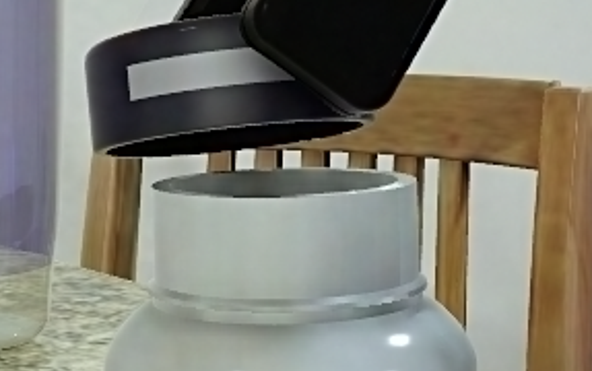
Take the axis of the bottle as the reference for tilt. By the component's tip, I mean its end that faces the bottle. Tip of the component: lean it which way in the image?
Left
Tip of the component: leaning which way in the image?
Right
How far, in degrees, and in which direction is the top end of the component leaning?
5° to the left
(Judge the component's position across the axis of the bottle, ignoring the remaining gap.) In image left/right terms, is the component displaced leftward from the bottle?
Yes
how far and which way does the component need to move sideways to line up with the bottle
7 mm right
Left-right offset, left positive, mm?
7 mm
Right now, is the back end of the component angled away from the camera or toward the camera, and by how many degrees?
Away from the camera, 10 degrees
